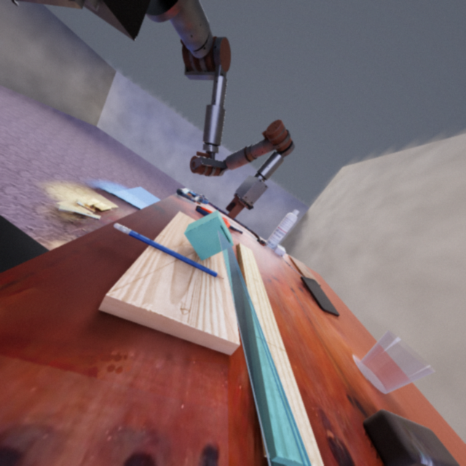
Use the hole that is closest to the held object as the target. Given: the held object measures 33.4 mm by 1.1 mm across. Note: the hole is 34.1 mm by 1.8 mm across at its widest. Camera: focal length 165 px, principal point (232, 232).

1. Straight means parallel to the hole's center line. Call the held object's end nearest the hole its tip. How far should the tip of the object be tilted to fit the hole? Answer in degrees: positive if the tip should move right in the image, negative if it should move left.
+4°
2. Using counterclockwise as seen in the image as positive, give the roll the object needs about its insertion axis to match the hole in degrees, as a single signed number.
-12
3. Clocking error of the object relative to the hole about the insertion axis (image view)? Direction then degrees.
CCW 12 deg
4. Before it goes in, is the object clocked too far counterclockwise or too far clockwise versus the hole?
counterclockwise
